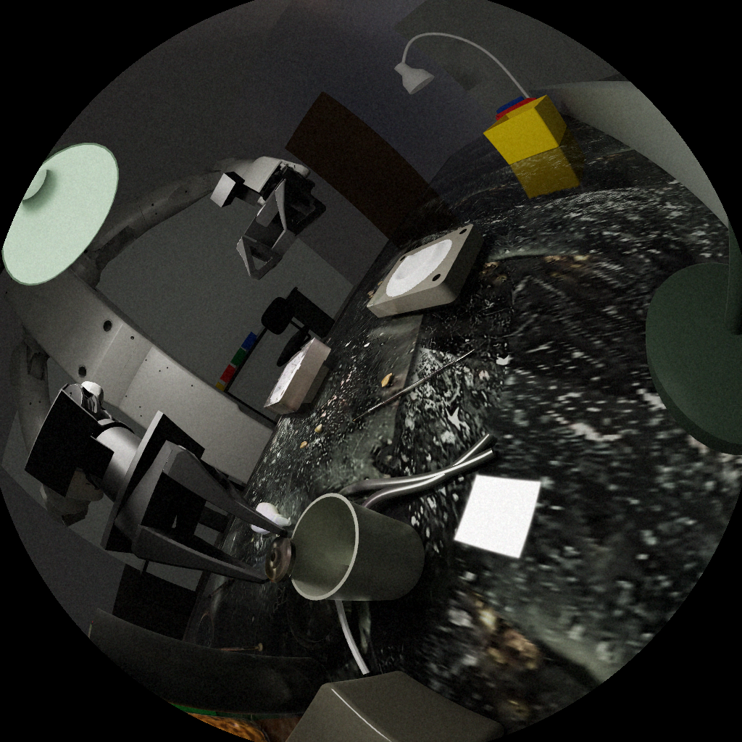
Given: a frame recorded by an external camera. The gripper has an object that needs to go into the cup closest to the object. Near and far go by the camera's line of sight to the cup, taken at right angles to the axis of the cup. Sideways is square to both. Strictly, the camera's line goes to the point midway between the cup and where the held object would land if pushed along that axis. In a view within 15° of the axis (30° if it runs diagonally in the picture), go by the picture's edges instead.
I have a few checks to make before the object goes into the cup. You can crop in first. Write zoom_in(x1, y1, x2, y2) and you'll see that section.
zoom_in(240, 450, 460, 670)
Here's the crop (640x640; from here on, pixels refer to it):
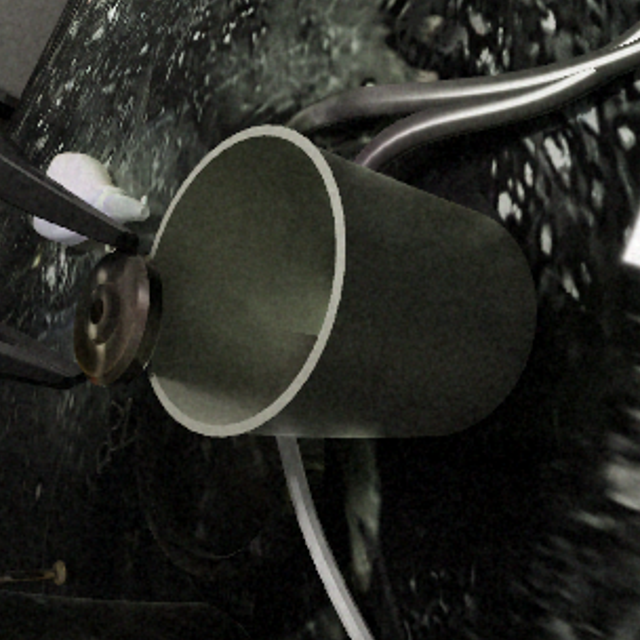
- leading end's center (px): [127, 319]
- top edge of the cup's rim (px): [261, 134]
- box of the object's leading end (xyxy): [92, 252, 167, 389]
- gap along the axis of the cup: 0.5 mm
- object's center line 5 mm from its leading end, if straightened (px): [106, 313]
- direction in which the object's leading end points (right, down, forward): [0.71, 0.55, 0.44]
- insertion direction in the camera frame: [0.70, 0.56, 0.45]
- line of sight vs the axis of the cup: 56 degrees
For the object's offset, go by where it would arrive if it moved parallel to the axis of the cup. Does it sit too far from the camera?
Yes.
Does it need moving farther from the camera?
No.
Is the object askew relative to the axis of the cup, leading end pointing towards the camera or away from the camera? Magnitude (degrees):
towards, 1 degree
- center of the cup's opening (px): [227, 276]
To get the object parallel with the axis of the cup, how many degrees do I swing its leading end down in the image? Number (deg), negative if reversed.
0
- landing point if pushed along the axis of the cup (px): [129, 320]
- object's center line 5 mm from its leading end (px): [105, 313]
